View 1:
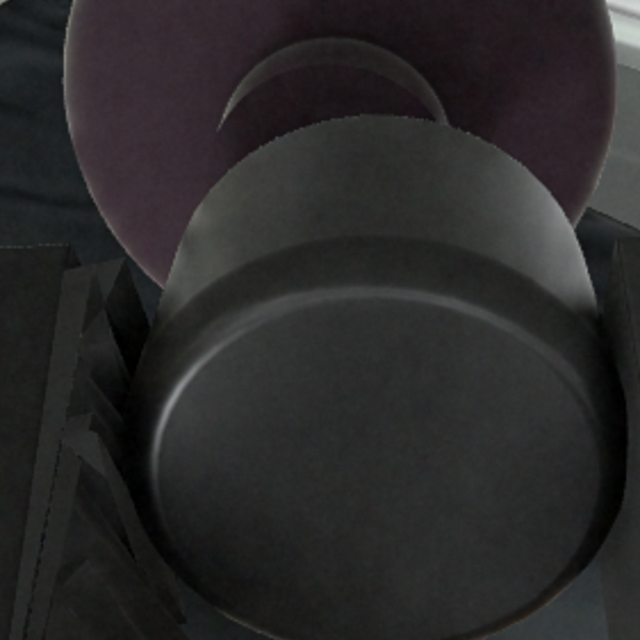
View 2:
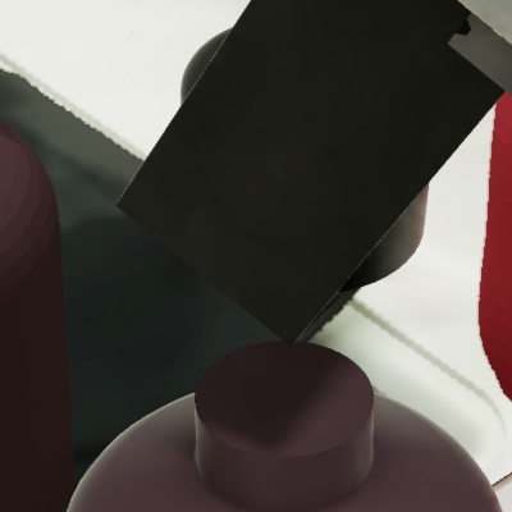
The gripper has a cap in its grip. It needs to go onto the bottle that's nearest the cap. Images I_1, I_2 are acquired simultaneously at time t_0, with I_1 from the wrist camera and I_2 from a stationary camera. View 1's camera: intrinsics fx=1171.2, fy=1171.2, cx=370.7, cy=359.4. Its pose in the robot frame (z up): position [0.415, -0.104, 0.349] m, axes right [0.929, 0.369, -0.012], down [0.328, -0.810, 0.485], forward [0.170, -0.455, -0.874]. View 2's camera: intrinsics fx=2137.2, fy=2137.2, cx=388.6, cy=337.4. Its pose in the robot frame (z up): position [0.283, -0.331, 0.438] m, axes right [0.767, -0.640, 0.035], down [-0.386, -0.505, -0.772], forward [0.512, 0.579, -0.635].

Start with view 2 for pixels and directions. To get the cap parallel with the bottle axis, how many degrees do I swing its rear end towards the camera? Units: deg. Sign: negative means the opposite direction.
-1.7

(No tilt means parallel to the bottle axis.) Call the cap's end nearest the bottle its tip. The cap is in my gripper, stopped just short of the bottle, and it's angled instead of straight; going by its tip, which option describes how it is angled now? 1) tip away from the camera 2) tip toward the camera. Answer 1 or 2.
1

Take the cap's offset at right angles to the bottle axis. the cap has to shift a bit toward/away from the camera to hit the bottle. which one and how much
toward, 4.6 mm
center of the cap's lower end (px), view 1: (379, 312)
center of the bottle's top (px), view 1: (331, 190)
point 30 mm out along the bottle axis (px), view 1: (316, 322)
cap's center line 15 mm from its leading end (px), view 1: (376, 415)
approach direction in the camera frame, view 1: [0.01, -0.49, 0.87]
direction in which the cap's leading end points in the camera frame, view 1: [0.02, -0.53, 0.85]
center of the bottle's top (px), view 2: (284, 396)
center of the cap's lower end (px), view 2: (302, 217)
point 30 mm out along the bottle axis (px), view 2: (285, 229)
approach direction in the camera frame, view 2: [-0.03, 0.77, 0.63]
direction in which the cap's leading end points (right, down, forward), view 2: [-0.08, 0.75, 0.65]
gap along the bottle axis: 28.8 mm
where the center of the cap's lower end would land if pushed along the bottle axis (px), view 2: (300, 375)
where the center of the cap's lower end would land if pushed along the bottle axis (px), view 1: (380, 187)

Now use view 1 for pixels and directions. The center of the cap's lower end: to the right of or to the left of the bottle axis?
right

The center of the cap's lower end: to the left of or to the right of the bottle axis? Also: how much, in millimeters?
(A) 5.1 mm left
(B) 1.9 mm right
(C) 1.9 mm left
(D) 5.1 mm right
D
